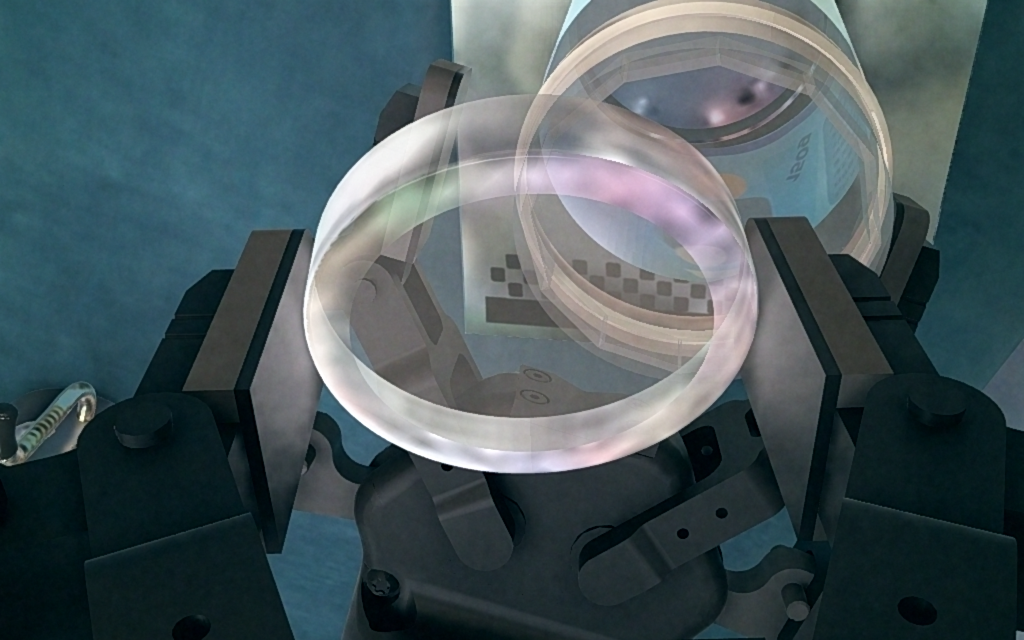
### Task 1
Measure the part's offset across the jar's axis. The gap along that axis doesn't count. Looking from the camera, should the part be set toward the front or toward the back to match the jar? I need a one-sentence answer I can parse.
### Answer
It should be set toward the front.
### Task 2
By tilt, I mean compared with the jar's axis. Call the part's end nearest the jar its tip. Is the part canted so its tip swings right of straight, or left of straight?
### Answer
Left
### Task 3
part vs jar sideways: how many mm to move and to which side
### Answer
21 mm, right
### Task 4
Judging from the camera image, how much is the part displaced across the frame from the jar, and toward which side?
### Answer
21 mm toward the left
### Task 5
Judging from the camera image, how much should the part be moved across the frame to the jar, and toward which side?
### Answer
21 mm toward the right
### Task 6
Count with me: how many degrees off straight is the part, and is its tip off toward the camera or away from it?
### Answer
11 degrees, toward the camera.
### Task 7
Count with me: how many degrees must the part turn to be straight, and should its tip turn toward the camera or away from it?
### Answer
11 degrees, away from the camera.
